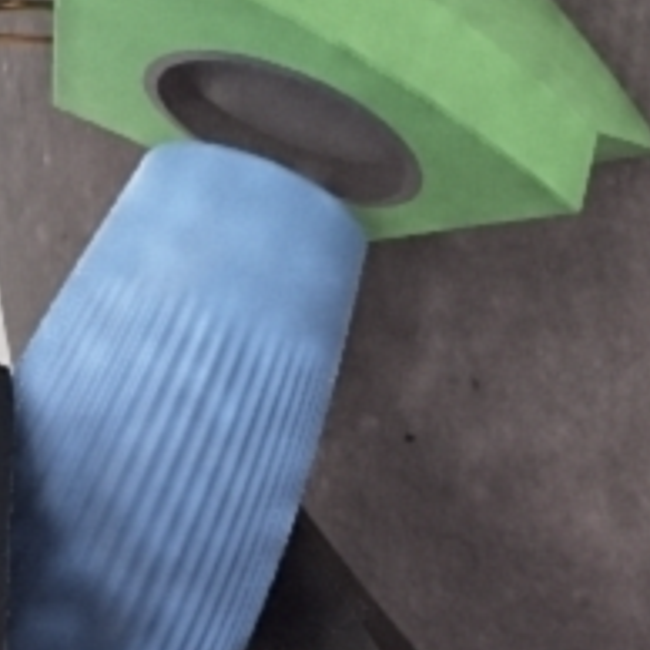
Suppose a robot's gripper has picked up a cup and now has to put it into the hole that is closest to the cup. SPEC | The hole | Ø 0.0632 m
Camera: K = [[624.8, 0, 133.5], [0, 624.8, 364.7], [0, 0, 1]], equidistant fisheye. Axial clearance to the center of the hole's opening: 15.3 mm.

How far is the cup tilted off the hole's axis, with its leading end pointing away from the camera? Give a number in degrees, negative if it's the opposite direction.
4
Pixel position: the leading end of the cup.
(256, 201)
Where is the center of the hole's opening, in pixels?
(279, 137)
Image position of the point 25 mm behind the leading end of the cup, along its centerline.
(217, 294)
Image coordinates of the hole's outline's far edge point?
(264, 174)
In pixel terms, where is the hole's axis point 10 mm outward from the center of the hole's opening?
(264, 173)
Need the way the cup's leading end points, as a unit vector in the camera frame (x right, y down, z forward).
[0.40, -0.92, 0.02]
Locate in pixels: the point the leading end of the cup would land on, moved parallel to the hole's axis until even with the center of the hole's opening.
(278, 147)
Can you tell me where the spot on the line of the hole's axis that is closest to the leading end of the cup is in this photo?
(256, 193)
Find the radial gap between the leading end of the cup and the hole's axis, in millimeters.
6.8 mm
